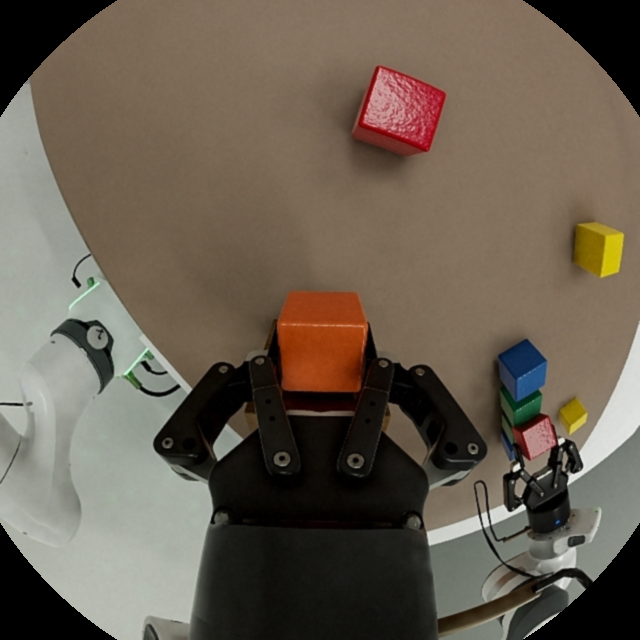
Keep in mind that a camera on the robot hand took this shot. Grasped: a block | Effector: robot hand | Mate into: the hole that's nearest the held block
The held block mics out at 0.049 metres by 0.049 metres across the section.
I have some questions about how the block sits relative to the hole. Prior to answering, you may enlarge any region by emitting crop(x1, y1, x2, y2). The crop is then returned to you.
crop(240, 290, 400, 450)
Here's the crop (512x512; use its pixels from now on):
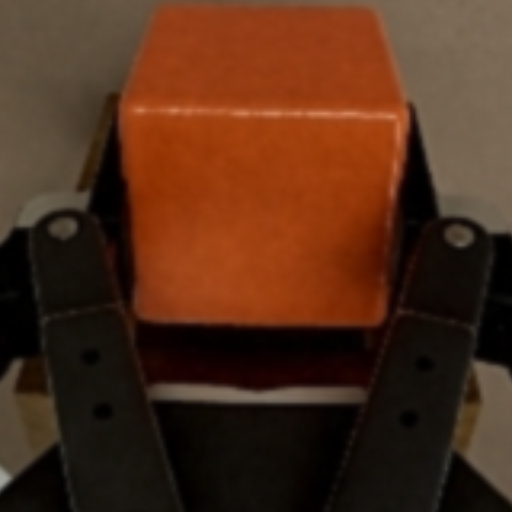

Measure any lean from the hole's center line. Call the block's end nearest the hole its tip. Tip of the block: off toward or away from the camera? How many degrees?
Toward, 3.5°

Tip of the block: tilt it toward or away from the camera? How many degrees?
Away, 3.5°

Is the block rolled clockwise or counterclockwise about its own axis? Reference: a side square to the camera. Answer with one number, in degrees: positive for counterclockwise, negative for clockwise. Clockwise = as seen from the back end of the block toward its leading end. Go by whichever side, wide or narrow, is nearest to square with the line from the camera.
-0.4

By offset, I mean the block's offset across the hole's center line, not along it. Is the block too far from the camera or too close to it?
Too close to the camera, by 2.2 mm.

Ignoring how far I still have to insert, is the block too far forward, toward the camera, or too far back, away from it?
It's too far forward.

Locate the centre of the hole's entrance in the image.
(250, 267)

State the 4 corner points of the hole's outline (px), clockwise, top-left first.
(150, 197), (355, 200), (373, 352), (121, 347)

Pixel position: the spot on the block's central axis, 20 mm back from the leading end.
(263, 177)

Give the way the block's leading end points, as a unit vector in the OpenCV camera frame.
[-0.01, 0.89, 0.45]

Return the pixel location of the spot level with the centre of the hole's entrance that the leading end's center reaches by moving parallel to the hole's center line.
(261, 274)

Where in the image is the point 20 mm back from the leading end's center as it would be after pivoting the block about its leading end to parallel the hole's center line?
(263, 180)

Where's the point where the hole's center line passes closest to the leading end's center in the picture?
(250, 247)
